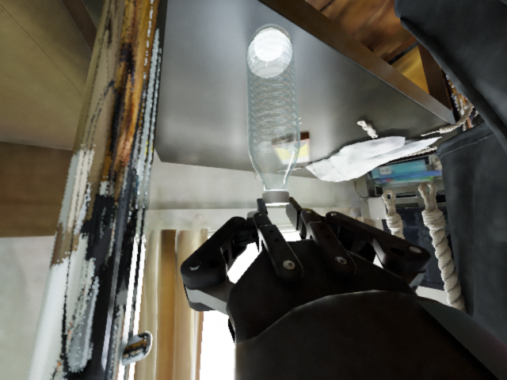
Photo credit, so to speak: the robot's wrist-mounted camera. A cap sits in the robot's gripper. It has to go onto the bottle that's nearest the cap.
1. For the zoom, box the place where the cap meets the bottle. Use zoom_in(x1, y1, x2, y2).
zoom_in(240, 140, 340, 240)
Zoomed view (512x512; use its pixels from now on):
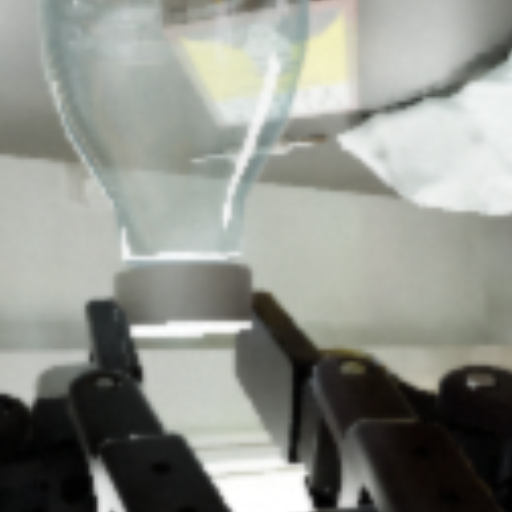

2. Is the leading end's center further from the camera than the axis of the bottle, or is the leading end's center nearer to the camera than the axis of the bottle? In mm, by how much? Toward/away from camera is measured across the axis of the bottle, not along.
Unclear from this view: probably between 16.0 mm nearer and 7.0 mm further. A closer look or another angle would help.

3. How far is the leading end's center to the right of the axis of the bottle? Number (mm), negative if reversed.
-0.3

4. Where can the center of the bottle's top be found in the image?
(181, 259)

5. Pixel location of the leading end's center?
(181, 274)

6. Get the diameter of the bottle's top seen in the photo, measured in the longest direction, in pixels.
119

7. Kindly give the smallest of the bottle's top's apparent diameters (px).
18

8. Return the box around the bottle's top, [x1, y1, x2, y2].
[122, 249, 241, 268]

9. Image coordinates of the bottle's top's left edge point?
(122, 262)

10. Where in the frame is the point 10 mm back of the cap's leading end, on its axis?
(183, 320)

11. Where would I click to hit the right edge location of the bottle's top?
(242, 256)

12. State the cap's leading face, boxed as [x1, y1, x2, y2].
[113, 262, 251, 284]

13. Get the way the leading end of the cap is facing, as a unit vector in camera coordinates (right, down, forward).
[-0.03, -0.98, 0.18]

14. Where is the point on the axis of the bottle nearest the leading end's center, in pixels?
(182, 273)

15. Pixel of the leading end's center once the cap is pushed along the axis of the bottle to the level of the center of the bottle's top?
(180, 261)

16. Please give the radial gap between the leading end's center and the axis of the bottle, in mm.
1.7

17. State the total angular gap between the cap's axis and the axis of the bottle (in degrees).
1
